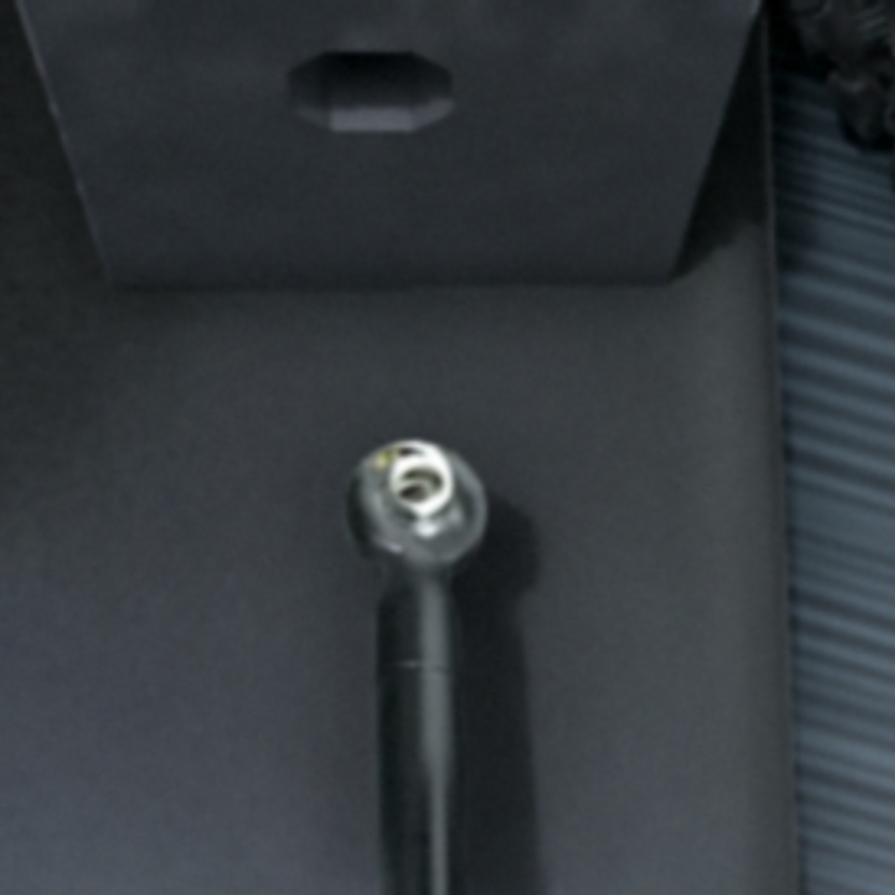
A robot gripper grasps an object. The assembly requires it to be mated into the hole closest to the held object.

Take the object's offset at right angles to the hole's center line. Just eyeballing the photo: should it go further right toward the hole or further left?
It should go further left.
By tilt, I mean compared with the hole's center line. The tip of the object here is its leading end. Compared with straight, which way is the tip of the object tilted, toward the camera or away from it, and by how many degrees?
Away from the camera, 10.7°
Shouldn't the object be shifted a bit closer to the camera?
Yes
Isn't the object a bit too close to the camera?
No
